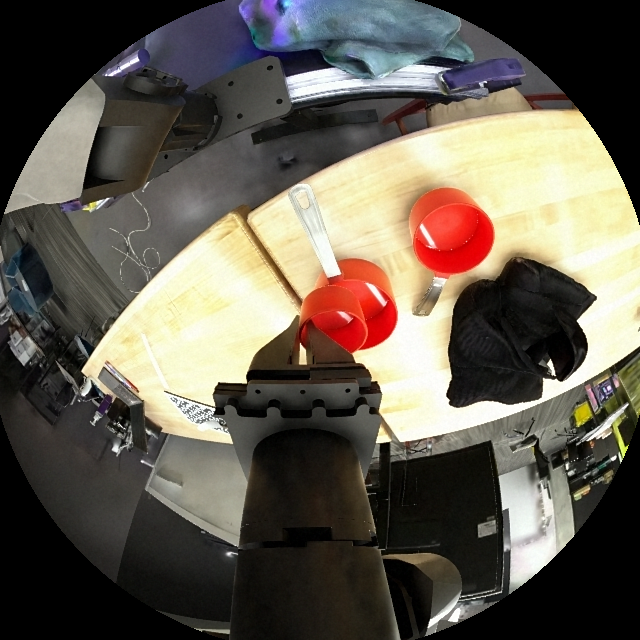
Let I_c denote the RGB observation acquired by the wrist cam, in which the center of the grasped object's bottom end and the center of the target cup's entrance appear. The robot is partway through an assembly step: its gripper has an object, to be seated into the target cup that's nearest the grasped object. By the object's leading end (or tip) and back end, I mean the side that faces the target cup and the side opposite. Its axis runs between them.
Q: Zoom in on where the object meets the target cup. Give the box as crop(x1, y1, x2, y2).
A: crop(230, 210, 440, 420)
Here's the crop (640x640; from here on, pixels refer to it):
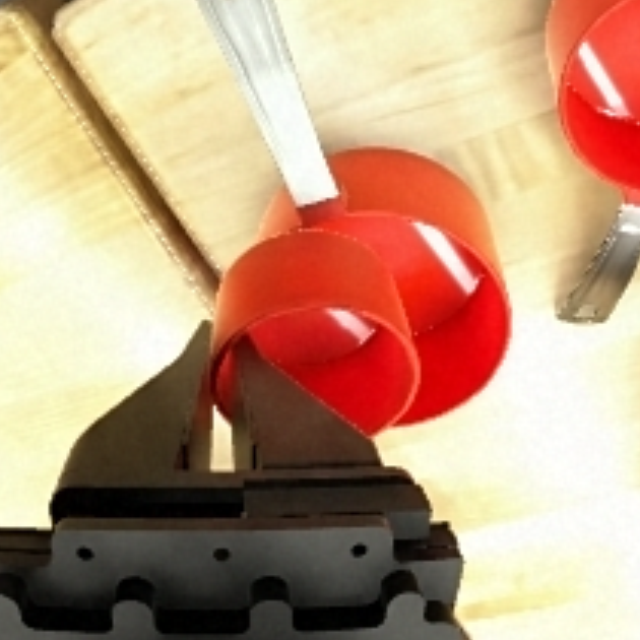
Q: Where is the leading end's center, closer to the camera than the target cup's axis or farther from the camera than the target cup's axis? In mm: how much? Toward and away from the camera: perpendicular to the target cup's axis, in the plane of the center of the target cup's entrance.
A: Closer, 17.6 mm
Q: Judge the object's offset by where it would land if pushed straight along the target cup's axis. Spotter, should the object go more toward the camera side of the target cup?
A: No
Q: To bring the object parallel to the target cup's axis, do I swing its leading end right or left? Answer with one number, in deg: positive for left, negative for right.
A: -10
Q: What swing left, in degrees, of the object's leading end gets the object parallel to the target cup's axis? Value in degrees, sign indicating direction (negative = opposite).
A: -10
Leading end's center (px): (306, 300)
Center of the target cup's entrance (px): (372, 333)
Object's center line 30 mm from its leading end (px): (313, 372)
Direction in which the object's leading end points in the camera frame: [-0.03, -0.65, 0.76]
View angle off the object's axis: 38°
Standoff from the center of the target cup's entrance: 9.1 mm
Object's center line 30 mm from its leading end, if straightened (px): (294, 371)
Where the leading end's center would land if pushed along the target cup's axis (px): (309, 281)
